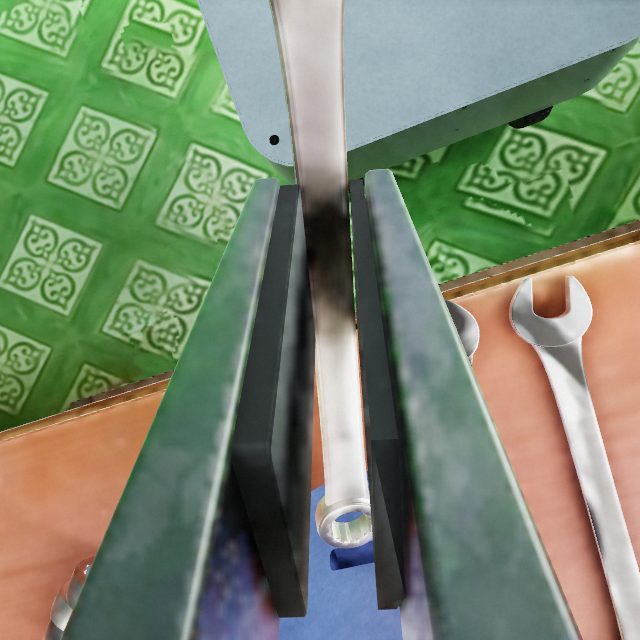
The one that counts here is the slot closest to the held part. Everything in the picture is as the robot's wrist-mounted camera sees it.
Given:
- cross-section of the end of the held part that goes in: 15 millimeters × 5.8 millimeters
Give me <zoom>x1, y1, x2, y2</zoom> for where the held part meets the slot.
<zoom>150, 260, 500, 610</zoom>
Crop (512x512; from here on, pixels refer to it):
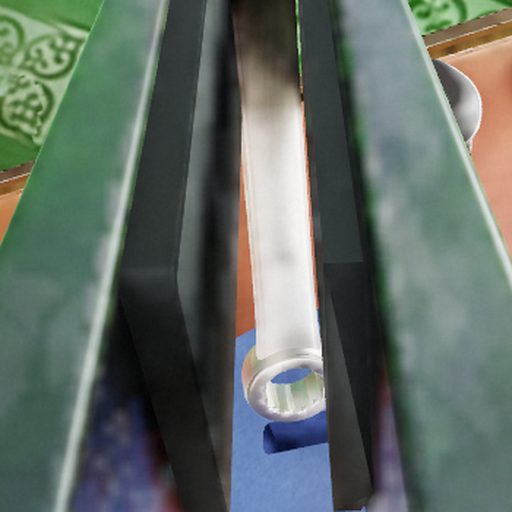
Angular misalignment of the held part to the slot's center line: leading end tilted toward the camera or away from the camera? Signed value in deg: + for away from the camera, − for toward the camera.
+8
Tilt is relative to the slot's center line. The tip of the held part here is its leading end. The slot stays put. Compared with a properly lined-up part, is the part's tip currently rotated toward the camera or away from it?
The tip is rotated 8° away from the camera.
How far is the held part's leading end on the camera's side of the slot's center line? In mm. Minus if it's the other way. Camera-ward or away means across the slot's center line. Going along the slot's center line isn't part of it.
+4
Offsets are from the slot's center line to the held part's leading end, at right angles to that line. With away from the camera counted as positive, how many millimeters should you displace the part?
4 mm
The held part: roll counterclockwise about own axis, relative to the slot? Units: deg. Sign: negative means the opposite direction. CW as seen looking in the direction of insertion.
+9
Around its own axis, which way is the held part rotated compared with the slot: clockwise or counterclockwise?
Counterclockwise
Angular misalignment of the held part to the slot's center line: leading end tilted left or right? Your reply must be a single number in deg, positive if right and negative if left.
-11
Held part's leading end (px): (293, 409)
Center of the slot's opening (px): (307, 430)
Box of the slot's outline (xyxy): [262, 405, 354, 455]
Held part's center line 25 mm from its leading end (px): (283, 291)
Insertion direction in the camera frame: [0.31, 0.87, 0.37]
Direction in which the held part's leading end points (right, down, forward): [0.09, 0.88, 0.47]
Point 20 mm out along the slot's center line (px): (272, 341)
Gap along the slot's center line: 9 mm
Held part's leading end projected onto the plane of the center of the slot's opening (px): (310, 449)
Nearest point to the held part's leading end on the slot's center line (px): (291, 390)
